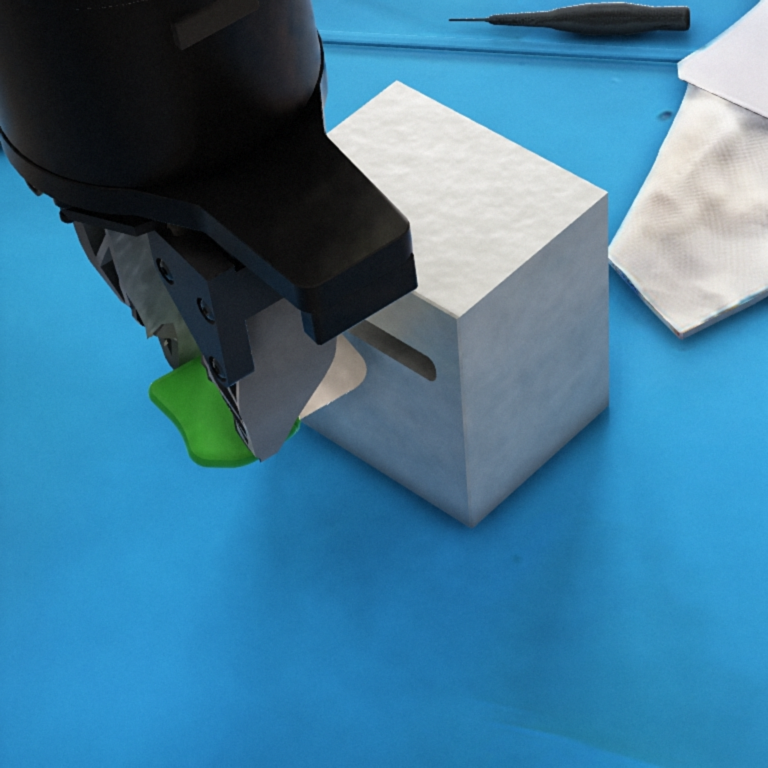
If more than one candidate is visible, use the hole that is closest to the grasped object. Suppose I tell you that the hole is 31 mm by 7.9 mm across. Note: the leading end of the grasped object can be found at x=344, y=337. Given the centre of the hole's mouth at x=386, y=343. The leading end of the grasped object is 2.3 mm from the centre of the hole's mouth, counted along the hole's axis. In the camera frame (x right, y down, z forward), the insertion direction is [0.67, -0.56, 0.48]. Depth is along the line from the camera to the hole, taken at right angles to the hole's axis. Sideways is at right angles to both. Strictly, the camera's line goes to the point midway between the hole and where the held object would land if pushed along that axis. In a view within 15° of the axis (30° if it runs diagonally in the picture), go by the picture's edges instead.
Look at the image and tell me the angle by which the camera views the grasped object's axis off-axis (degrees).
67°
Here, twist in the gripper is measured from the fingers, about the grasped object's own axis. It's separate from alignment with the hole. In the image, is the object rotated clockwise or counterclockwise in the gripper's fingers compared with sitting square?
clockwise
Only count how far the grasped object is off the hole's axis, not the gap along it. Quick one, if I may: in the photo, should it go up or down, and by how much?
Down, 7 mm
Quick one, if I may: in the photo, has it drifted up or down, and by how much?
Up, 7 mm
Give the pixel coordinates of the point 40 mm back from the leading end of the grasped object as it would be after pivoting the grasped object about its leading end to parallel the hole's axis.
x=225, y=435
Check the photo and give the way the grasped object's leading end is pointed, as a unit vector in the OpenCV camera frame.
[0.79, -0.48, 0.39]
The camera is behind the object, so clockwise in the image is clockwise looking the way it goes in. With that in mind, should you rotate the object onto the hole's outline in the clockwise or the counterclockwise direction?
Rotate it in the counterclockwise direction.
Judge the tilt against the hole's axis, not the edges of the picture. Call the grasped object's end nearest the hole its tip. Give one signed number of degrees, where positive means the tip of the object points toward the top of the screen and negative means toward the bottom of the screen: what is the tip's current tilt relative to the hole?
-8
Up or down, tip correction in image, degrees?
Up 8°
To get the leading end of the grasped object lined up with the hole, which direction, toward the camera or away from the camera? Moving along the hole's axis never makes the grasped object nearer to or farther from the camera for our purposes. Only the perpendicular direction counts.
toward
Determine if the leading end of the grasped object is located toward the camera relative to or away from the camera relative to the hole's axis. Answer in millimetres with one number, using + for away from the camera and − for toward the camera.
9
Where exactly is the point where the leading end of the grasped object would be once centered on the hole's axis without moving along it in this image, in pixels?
x=379, y=348
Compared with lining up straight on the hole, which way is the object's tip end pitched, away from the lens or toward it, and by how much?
Toward the lens, 6°
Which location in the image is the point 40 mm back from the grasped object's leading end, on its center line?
x=206, y=420
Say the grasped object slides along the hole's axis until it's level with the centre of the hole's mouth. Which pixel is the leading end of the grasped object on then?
x=351, y=331
